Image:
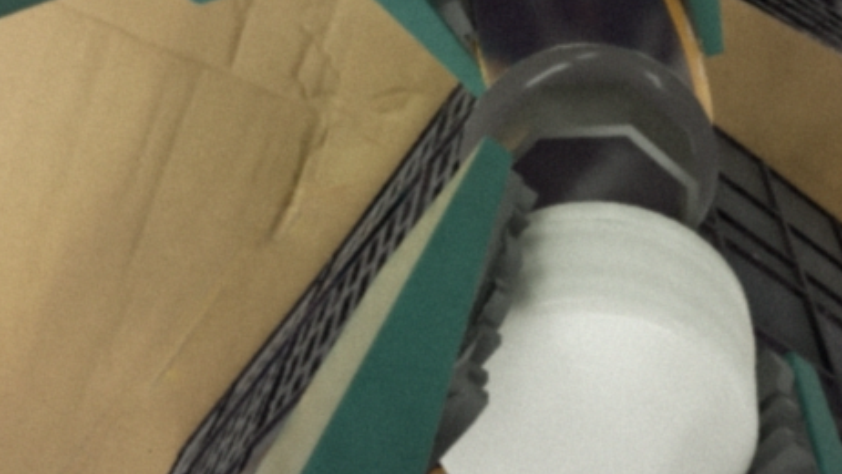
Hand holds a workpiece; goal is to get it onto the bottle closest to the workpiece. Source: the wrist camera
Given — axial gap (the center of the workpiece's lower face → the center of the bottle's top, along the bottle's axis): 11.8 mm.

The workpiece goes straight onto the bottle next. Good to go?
No. Tilt the workpiece's tail end 4° right and 3° towards the camera, pivoting on its leading end. Shift the workpiece 1.8 mm left and 7.2 mm towards the camera. Then slide it straight on.
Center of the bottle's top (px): (588, 228)
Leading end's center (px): (599, 326)
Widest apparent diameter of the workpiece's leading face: 296 px
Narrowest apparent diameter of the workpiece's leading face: 233 px
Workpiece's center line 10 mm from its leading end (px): (593, 380)
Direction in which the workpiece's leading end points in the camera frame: [0.11, -0.49, 0.87]
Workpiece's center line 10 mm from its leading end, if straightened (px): (599, 377)
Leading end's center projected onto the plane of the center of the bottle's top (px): (600, 274)
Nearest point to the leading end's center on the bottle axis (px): (586, 276)
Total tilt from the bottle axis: 5°
